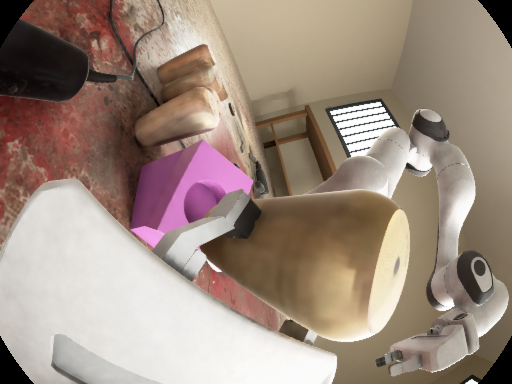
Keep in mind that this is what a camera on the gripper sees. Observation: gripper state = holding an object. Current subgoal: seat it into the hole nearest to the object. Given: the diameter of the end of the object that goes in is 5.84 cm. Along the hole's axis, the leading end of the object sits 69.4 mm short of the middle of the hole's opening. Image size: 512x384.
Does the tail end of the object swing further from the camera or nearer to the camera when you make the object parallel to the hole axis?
Further

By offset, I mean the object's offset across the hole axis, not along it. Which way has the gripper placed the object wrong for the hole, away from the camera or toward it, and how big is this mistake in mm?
Toward the camera, 19.8 mm.

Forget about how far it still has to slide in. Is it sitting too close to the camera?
Yes
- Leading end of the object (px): x=229, y=235
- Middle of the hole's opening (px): x=207, y=206
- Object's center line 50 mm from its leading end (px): x=264, y=245
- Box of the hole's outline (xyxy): [183, 179, 229, 232]
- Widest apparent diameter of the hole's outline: 53 px
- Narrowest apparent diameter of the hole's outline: 45 px
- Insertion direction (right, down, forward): [-0.71, 0.06, 0.70]
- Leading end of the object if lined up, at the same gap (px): x=248, y=205
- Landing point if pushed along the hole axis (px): x=191, y=228
